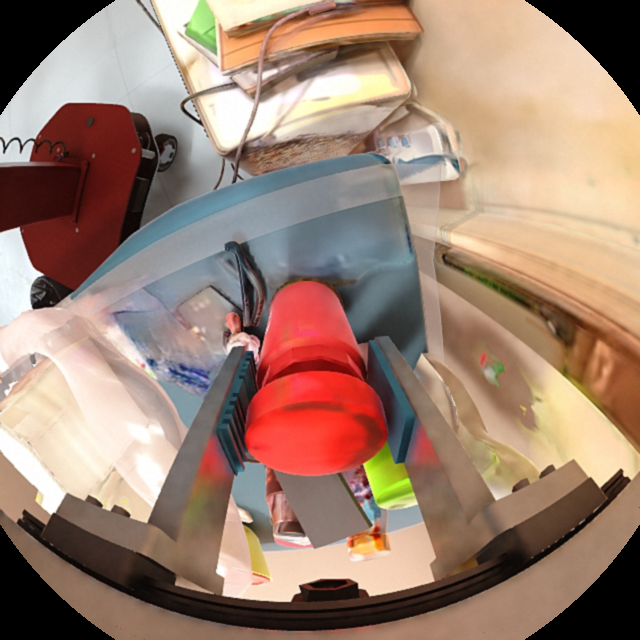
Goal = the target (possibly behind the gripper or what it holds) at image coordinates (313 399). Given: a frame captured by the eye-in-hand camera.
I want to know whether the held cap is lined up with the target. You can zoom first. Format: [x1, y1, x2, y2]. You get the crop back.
[180, 220, 400, 440]
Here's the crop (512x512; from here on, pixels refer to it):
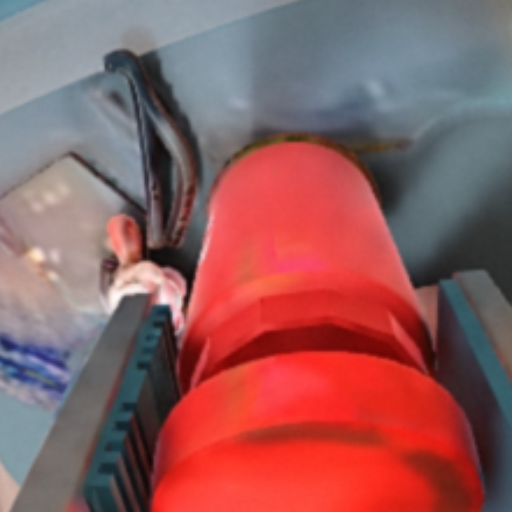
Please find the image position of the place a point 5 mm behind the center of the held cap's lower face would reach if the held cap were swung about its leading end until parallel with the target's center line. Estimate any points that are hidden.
(317, 486)
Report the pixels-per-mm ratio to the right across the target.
6.0
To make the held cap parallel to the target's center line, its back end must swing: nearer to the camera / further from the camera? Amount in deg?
6.3° nearer
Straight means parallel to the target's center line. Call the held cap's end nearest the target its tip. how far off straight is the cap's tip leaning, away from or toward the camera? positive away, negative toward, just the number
-6.3°
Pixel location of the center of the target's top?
(311, 418)
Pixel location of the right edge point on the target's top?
(432, 405)
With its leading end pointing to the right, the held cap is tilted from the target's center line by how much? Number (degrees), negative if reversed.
1.3
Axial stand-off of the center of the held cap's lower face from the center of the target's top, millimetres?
12.0 mm
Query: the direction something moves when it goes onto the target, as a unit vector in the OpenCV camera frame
[-0.08, -0.42, 0.91]
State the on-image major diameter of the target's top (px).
242
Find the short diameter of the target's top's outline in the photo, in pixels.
178
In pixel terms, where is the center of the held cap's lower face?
(315, 462)
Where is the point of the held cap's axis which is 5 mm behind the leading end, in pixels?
(316, 489)
